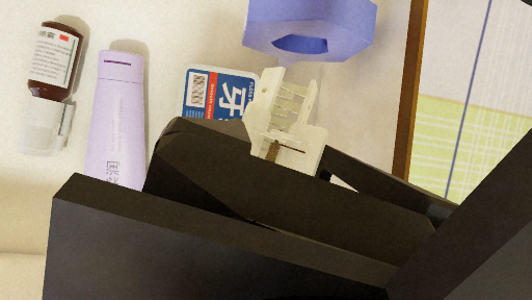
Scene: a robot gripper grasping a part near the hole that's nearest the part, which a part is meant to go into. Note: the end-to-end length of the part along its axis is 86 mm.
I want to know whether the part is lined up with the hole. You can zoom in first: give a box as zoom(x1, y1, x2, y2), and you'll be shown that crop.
zoom(210, 0, 420, 210)
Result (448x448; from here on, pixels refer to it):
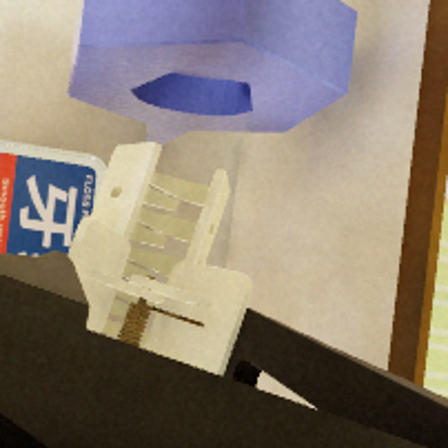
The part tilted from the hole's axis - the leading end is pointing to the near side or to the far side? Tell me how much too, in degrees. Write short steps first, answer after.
If it were straight, the part would be seen about 77° from end-on
It's seen about 76° from end-on
Its back end leans 77 - 76 = 1° to the near side, so its leading end points to the far side
Answer: Far side, 1°
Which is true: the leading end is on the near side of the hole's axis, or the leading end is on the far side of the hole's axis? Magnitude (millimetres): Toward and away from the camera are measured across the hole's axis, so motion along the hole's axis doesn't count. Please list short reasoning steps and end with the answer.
Leading end at (177, 164), hole at (196, 95)
Gap along the axis ≈ 20.6 mm
Pushed straight in, it lands at (187, 86)
Its miss has a component of 9.0 px to the near side
Scale that way ≈ 1.27 px/mm
Offset = 9.0 / 1.27 = 7.1 mm
Answer: Near side, 7.1 mm
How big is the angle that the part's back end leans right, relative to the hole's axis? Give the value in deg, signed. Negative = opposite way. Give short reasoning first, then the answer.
Leading end at (177, 164)
30 mm back along its center line: (139, 272)
If it were straight, that would be at (164, 278)
The difference has a component of 24.8 px left
At about 3.83 px/mm, that's 24.8 / 3.83 = 6.5 mm
Its back end leans asin(6.5 / 30) = 13° that way, so its leading end points right
Answer: -13
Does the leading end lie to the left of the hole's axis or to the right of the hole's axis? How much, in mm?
Left, 2.7 mm
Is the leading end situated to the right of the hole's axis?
No
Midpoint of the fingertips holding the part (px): (143, 304)
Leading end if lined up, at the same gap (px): (187, 171)
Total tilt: 13°
